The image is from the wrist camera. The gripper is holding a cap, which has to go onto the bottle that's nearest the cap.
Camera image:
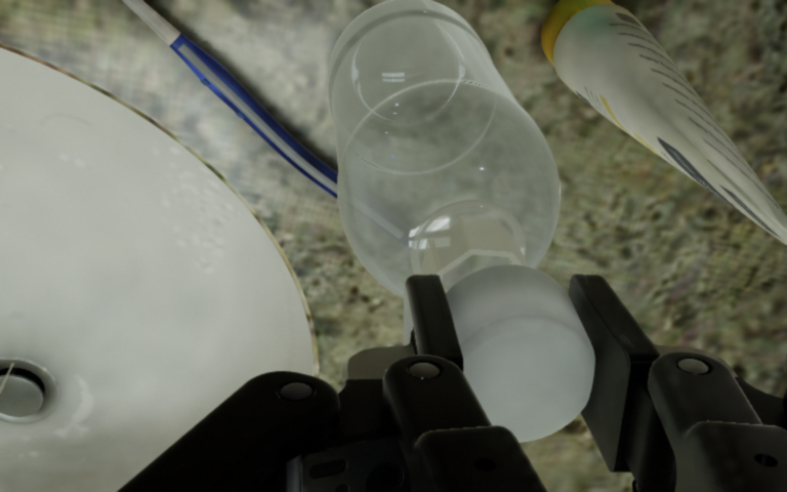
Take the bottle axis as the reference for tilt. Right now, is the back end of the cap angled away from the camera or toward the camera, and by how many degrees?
Toward the camera, 4 degrees
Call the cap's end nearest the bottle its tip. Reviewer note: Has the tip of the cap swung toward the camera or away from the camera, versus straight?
The tip has swung 4° away from the camera.
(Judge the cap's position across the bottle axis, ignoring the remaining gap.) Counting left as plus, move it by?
1.7 mm
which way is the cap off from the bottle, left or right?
right
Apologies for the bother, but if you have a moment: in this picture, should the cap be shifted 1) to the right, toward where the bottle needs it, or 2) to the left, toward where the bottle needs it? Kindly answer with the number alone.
2
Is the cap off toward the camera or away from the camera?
toward the camera
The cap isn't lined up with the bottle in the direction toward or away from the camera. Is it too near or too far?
Too near
